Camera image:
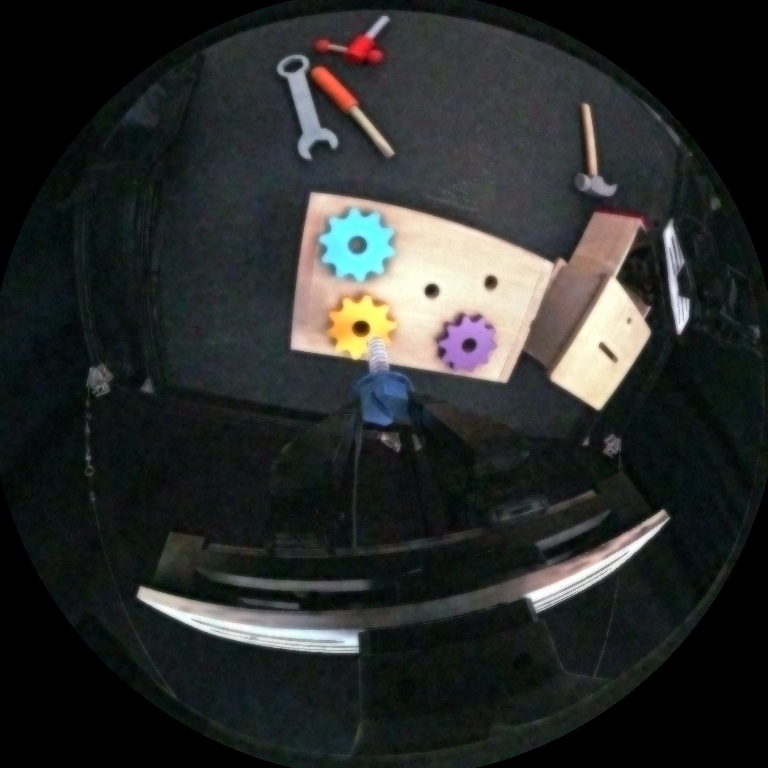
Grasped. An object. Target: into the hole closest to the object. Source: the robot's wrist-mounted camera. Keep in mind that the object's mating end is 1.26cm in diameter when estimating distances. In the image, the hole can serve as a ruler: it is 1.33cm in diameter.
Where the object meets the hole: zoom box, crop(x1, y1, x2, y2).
crop(320, 270, 420, 370)
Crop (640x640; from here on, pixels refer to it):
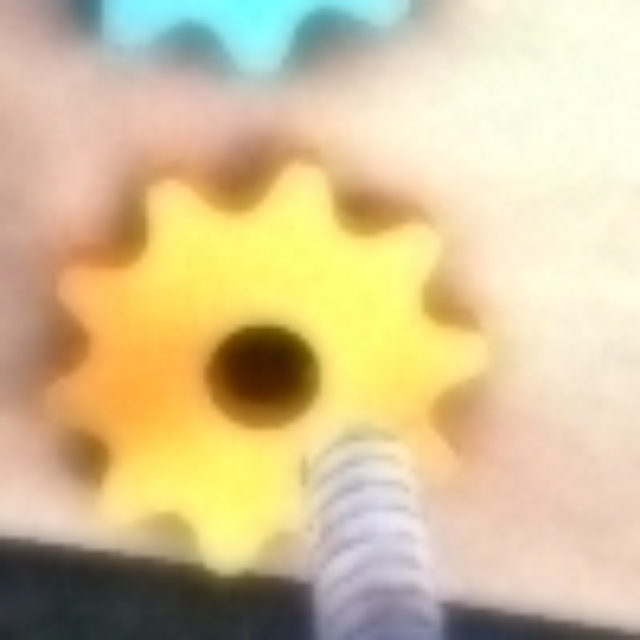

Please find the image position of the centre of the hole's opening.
x=263, y=378

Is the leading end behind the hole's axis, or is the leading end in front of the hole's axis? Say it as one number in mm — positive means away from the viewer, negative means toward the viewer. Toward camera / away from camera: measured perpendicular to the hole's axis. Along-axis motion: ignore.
1.1

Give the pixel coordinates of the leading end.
x=351, y=462

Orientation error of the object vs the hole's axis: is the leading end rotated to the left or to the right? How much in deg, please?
1° left

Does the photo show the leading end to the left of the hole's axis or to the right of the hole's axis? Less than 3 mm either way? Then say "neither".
Right

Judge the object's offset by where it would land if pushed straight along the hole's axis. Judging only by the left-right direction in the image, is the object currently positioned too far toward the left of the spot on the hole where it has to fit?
No

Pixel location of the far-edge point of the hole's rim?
x=267, y=430

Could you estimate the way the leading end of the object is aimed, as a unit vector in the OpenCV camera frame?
[-0.10, -0.72, 0.69]

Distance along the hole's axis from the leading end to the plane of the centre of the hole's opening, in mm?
24.2 mm

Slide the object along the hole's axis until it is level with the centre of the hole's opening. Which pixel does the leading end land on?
x=341, y=380

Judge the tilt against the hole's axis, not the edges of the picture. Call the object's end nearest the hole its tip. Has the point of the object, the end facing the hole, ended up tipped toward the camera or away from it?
Toward the camera

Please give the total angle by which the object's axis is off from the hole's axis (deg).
14
